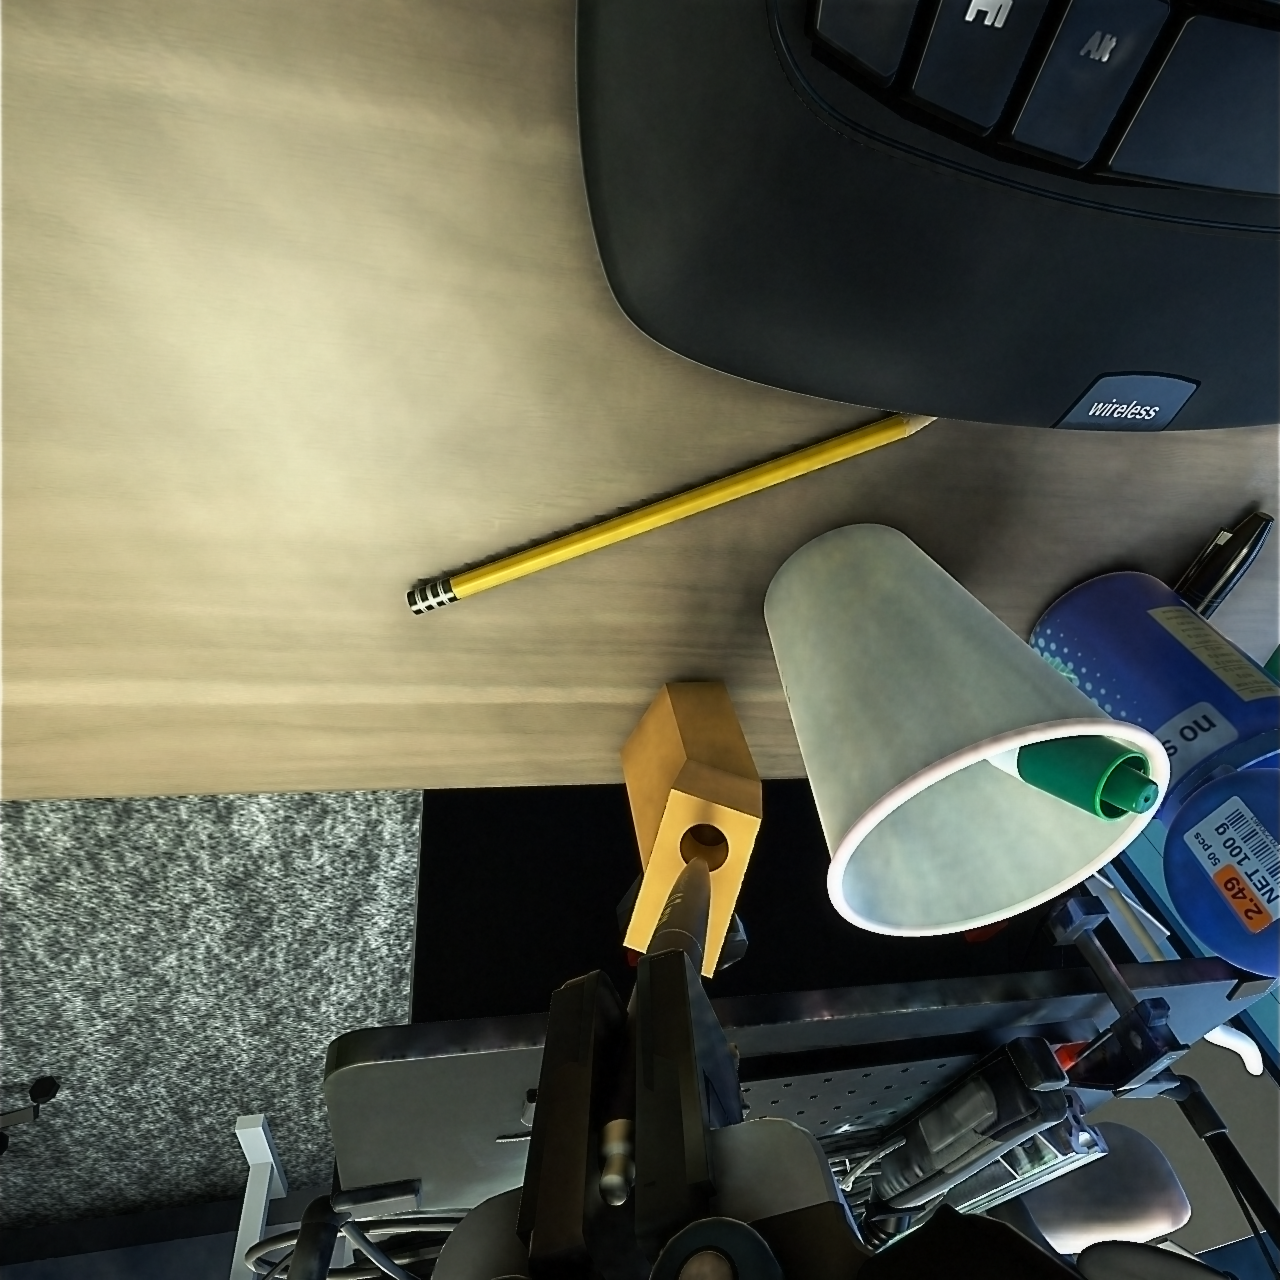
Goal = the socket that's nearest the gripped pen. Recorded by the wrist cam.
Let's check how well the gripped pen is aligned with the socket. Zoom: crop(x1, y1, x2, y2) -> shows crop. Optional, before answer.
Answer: crop(600, 800, 750, 950)
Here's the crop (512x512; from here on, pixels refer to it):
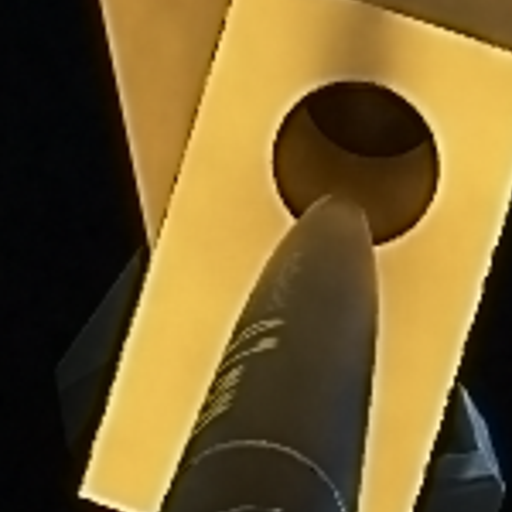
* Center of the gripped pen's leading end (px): [336, 226]
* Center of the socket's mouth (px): [355, 164]
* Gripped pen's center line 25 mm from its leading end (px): [314, 310]
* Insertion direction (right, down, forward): [0.15, -0.01, 0.99]
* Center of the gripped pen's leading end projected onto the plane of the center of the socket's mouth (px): [337, 221]
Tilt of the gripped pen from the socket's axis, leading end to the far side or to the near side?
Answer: Far side
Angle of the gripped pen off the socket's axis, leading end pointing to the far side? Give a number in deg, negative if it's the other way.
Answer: 4
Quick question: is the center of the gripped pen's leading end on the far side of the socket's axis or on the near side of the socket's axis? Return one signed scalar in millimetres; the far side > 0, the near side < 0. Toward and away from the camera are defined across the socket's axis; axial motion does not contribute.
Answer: 5
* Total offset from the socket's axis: 5 mm
